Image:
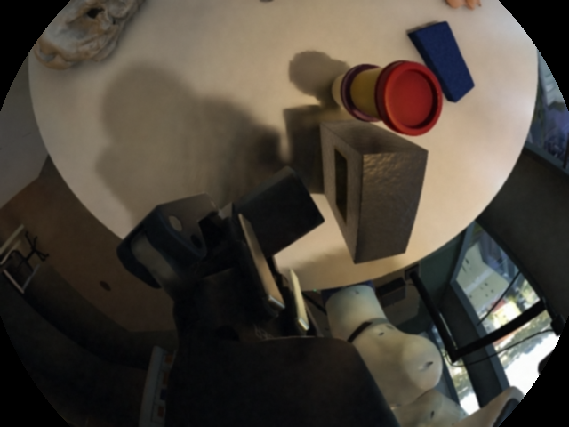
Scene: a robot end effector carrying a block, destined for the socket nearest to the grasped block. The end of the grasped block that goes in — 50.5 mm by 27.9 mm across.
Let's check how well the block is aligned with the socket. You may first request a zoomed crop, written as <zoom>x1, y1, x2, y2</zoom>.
<zoom>160, 70, 380, 290</zoom>
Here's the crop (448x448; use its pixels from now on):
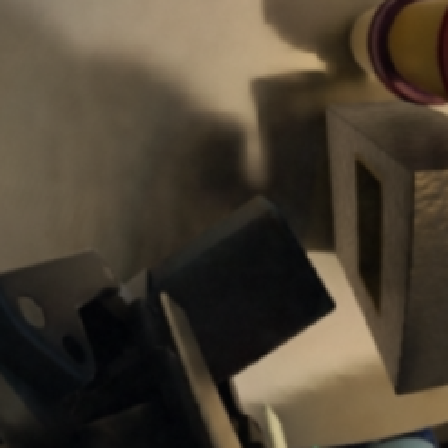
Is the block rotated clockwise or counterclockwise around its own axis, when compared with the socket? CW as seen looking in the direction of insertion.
Counterclockwise
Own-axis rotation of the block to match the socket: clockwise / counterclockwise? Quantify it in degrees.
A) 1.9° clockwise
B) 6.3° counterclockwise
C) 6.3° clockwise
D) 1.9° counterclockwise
C
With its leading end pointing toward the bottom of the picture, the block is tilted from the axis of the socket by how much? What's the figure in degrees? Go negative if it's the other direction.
-25.2
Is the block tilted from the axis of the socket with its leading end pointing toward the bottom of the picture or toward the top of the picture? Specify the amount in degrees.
Up, 25.2°
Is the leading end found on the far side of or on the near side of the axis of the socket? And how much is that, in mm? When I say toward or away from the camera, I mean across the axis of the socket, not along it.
Hard to tell from this view: somewhere between 2.0 mm to the near side and 10.0 mm to the far side. A closer look or another angle would help.
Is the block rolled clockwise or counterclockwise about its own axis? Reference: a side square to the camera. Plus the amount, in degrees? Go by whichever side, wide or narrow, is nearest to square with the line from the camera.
Clockwise, 25.2°
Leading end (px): [300, 249]
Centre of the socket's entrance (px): [368, 234]
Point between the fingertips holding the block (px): [168, 331]
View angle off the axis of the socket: 75.2°
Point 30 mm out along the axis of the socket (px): [293, 245]
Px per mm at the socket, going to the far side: 0.6
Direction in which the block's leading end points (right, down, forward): [0.83, -0.55, -0.05]
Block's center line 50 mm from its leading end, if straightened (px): [177, 268]
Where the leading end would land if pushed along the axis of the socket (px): [365, 240]
